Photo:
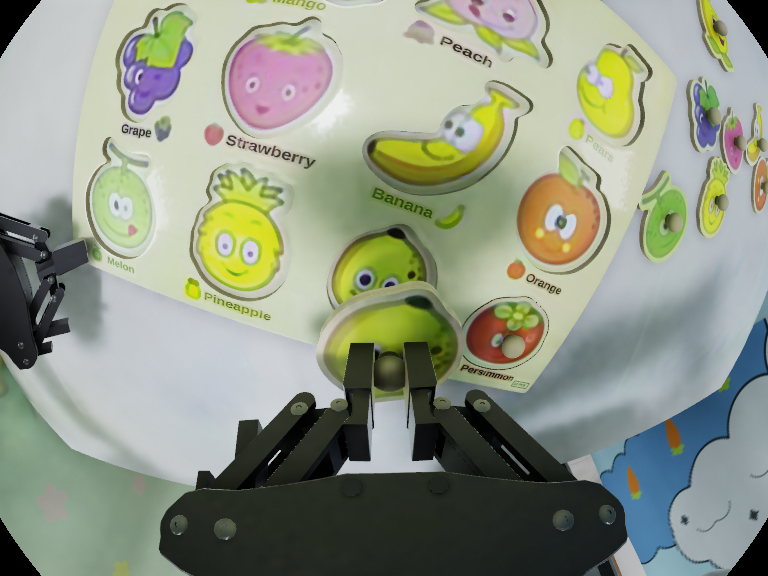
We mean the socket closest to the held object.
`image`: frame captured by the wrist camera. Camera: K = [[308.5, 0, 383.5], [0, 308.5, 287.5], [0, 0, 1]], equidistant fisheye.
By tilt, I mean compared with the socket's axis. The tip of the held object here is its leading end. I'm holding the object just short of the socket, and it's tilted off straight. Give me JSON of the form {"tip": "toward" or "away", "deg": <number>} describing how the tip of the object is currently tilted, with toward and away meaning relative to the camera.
{"tip": "toward", "deg": 9.0}
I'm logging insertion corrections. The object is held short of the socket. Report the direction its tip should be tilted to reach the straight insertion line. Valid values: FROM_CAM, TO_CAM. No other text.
FROM_CAM
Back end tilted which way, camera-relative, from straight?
Away from the camera.
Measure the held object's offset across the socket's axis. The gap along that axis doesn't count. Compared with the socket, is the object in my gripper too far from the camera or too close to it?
It's too far from the camera.
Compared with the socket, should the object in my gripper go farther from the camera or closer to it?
It should go closer to the camera.
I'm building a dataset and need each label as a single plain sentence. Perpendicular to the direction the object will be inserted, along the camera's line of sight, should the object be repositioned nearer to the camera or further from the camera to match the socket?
It should be repositioned nearer to the camera.
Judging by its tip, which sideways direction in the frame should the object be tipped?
Left
